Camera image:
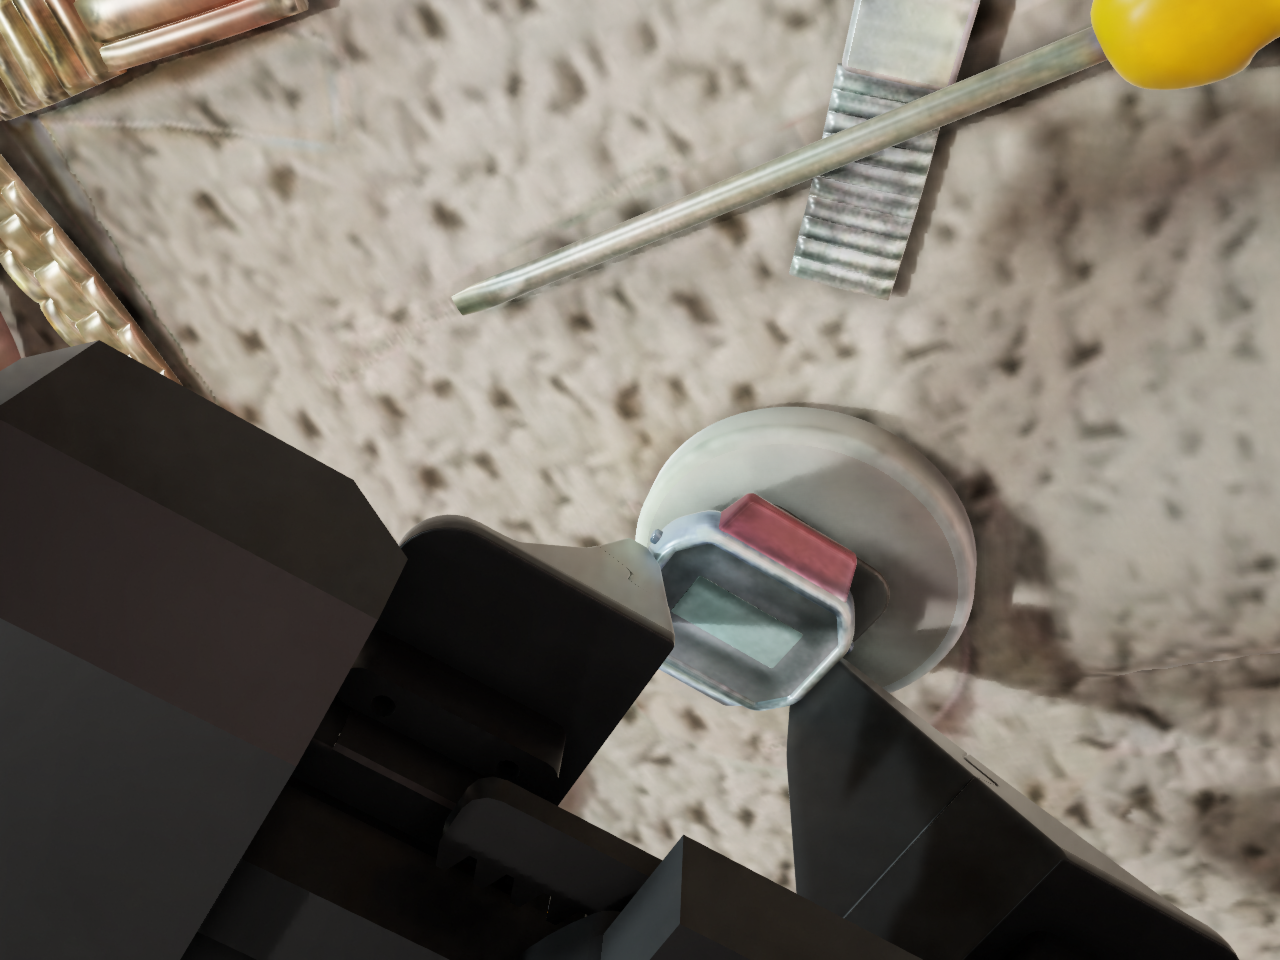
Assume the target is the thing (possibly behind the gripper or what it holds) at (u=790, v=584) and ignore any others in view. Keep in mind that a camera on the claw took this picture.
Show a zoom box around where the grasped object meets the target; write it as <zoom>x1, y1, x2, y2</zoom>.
<zoom>400, 400, 940, 940</zoom>
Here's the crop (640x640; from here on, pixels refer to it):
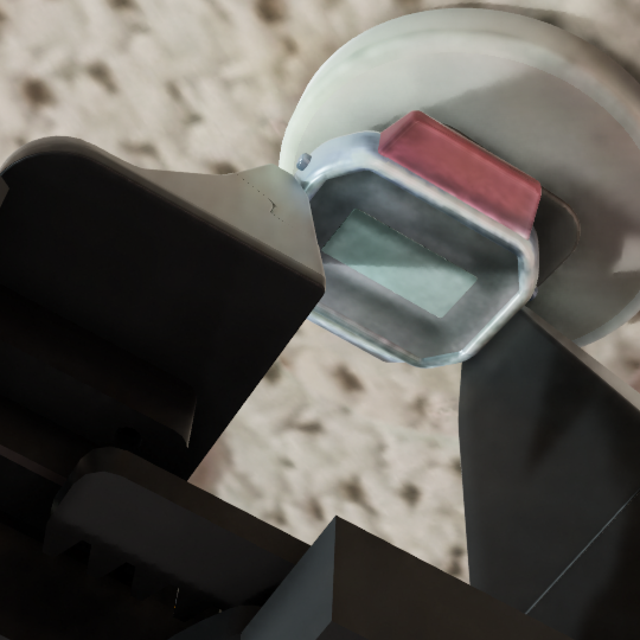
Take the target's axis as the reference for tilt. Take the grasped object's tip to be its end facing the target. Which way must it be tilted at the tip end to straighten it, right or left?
right
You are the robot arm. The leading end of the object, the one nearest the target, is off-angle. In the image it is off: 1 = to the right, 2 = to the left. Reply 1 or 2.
2
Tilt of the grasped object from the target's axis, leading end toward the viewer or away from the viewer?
away
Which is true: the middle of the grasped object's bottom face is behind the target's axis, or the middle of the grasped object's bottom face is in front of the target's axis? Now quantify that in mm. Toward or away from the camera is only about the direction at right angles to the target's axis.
behind, 2.2 mm
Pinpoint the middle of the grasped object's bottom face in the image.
(400, 236)
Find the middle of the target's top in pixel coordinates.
(463, 218)
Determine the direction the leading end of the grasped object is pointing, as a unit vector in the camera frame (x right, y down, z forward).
[0.15, -0.53, 0.83]
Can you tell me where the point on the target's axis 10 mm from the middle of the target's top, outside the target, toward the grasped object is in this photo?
(450, 263)
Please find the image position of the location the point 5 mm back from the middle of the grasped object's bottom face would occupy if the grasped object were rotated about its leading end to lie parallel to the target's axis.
(393, 258)
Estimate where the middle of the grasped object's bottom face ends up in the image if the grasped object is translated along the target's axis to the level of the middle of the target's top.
(408, 213)
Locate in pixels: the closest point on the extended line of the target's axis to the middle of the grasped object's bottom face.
(456, 241)
